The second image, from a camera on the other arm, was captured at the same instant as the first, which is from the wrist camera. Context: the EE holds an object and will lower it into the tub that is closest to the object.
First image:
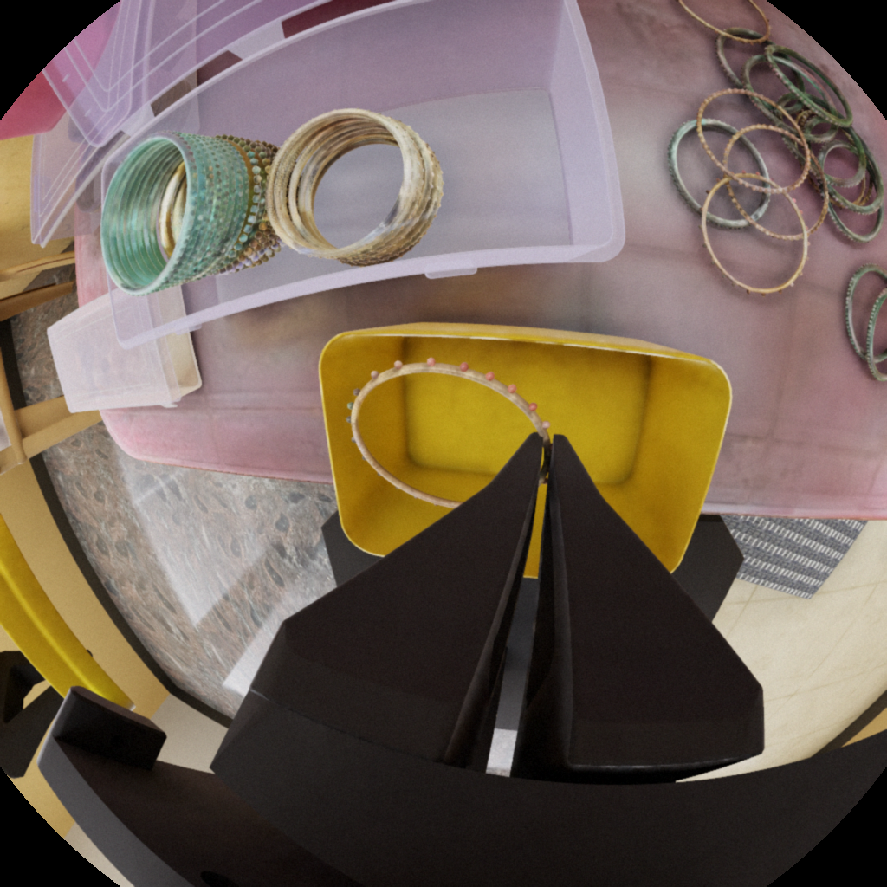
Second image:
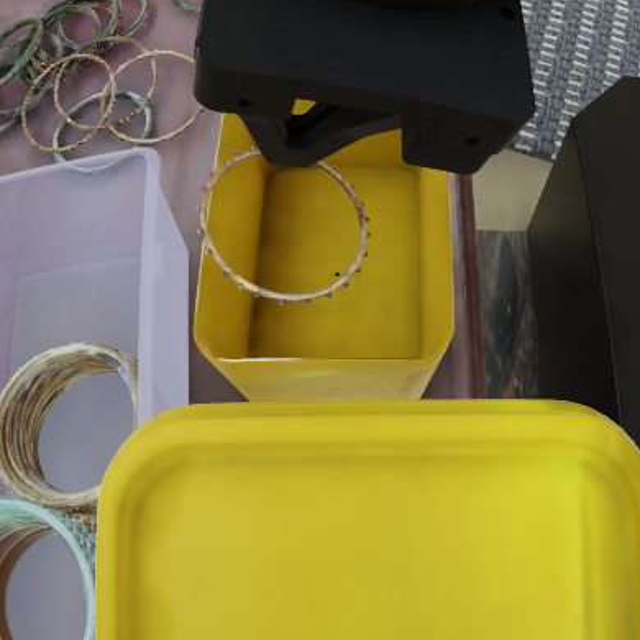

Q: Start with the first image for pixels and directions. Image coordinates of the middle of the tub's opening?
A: (517, 474)
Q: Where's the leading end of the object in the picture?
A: (448, 445)
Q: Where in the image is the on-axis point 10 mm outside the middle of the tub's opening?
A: (515, 491)
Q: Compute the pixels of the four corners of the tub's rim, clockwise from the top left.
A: (320, 336), (735, 367), (667, 583), (346, 546)
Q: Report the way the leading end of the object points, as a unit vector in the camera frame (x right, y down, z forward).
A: [0.25, -0.72, 0.64]
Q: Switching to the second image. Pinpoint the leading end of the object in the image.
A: (284, 222)
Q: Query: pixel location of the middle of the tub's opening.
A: (328, 191)
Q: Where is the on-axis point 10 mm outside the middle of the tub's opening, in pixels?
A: (327, 175)
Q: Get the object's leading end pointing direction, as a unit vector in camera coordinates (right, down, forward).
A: [-0.41, 0.11, 0.90]
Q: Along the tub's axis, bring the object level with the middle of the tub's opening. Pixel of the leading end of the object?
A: (288, 239)
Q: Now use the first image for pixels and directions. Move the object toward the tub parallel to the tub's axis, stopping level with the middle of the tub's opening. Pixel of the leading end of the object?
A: (456, 430)
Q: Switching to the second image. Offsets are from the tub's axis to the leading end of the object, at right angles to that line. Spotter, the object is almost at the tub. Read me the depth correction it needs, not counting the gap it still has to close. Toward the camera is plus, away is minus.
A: -16.6 mm
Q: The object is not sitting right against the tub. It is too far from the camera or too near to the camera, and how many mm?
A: Too near to the camera, by 16.6 mm.
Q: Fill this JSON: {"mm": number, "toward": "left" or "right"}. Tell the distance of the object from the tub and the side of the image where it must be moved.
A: {"mm": 15.7, "toward": "right"}
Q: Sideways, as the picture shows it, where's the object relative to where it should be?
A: Too far left
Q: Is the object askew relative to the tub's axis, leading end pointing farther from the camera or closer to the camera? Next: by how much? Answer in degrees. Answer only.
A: 7.1 degrees farther
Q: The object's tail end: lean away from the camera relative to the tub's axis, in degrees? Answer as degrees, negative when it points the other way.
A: -7.1
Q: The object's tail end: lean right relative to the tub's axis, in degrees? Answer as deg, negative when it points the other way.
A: 22.8
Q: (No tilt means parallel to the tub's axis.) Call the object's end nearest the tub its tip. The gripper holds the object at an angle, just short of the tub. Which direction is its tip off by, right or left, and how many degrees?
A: Left, 22.8 degrees
